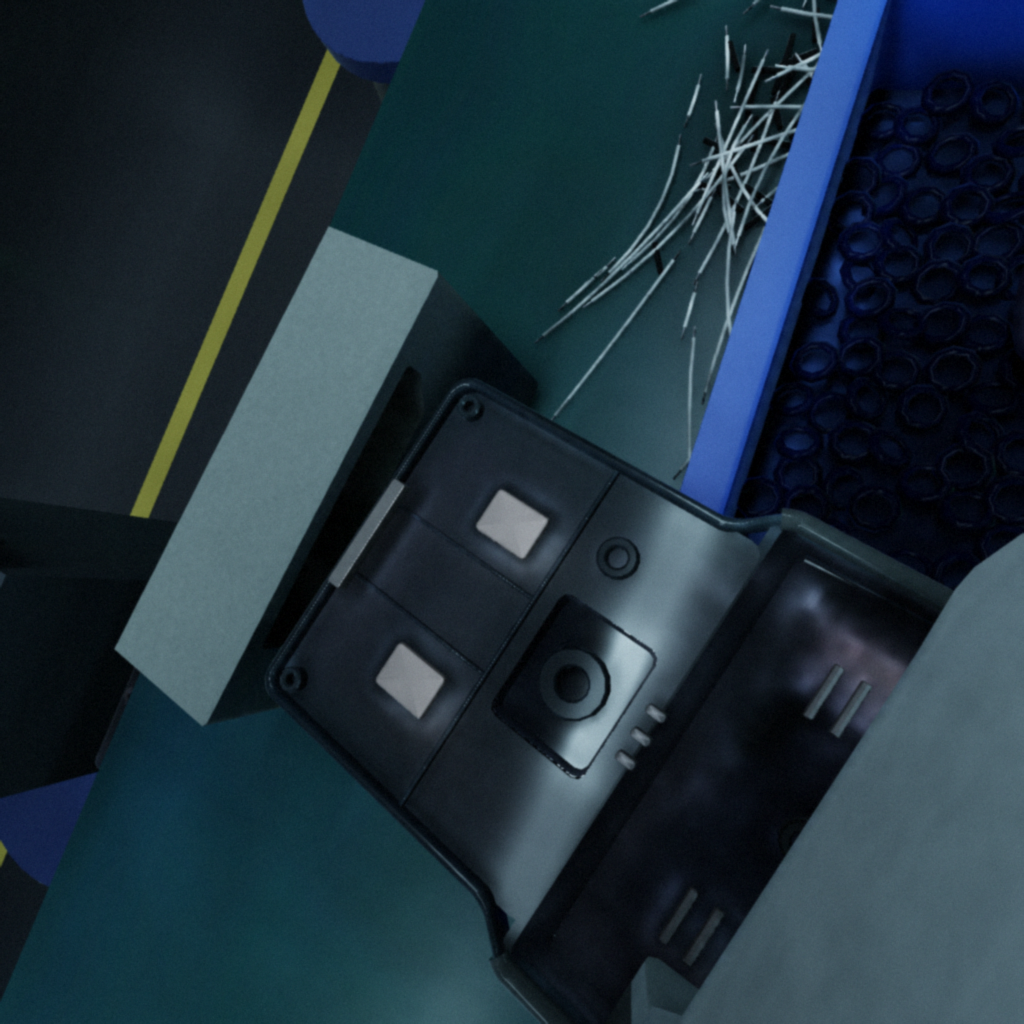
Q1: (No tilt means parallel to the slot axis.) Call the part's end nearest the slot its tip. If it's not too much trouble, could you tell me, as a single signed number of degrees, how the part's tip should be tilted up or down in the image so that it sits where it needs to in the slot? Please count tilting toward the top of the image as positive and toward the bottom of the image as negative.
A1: -4°

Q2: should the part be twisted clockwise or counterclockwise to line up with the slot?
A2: counterclockwise

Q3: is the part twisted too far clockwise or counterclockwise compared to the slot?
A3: clockwise

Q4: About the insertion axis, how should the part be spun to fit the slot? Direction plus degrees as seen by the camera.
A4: CCW 4°

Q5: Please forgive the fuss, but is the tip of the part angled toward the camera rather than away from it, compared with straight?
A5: No

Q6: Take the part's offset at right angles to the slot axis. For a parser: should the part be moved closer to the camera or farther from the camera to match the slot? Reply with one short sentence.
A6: It should be moved farther from the camera.
